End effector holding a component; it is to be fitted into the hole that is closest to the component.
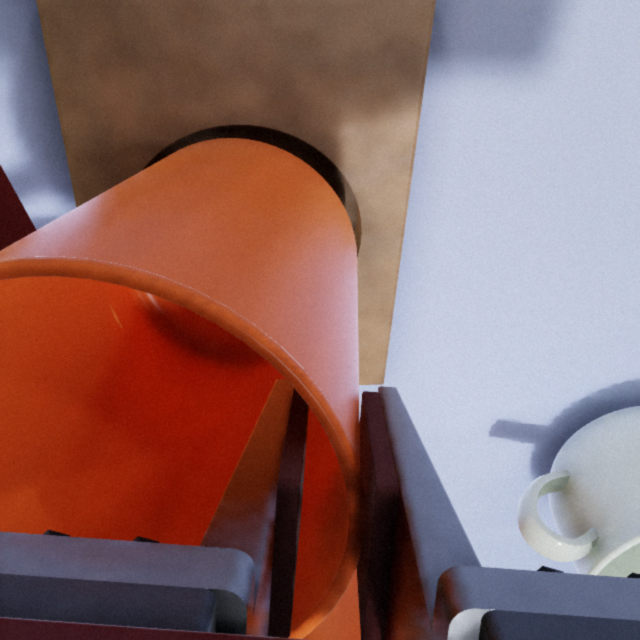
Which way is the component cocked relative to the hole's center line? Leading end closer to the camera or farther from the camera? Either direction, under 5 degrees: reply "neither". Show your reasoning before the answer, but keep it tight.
Leading end at [240, 255]
50 mm back along its center line: [194, 337]
If it were straight, that would be at [233, 371]
The difference has a component of 27.7 px closer to the camera
At about 3.29 px/mm, that's 27.7 / 3.29 = 8.4 mm
Its back end leans asin(8.4 / 50) = 10° that way, so its leading end points farther from the camera
Answer: farther

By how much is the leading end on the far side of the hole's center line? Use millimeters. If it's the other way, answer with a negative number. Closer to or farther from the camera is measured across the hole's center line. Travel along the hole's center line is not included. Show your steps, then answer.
Leading end at [240, 255], hole at [244, 237]
Gap along the axis ≈ 10.1 mm
Pushed straight in, it lands at [241, 237]
Its miss has a component of 0.0 px closer to the camera
Scale that way ≈ 2.85 px/mm
Offset = 0.0 / 2.85 = 0.0 mm
Answer: 0.0

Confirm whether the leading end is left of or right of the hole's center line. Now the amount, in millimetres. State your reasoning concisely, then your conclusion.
Leading end at [240, 255], hole at [244, 237]
Gap along the axis ≈ 10.1 mm
Pushed straight in, it lands at [241, 237]
Its miss has a component of 3.3 px left
Scale that way ≈ 3.33 px/mm
Offset = 3.3 / 3.33 = 1.0 mm
Answer: left, 1.0 mm

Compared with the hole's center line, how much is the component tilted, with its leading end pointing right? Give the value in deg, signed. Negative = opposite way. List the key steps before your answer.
Leading end at [240, 255]
50 mm back along its center line: [194, 337]
If it were straight, that would be at [233, 371]
The difference has a component of 39.6 px left
At about 4.39 px/mm, that's 39.6 / 4.39 = 9.0 mm
Its back end leans asin(9.0 / 50) = 10° that way, so its leading end points right
Answer: 10

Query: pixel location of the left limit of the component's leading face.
[125, 239]

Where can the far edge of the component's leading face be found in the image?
[231, 355]

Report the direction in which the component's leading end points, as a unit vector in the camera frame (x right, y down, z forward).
[0.10, -0.45, 0.89]

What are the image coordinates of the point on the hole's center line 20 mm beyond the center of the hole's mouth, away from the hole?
[242, 274]

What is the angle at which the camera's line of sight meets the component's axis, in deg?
25 degrees
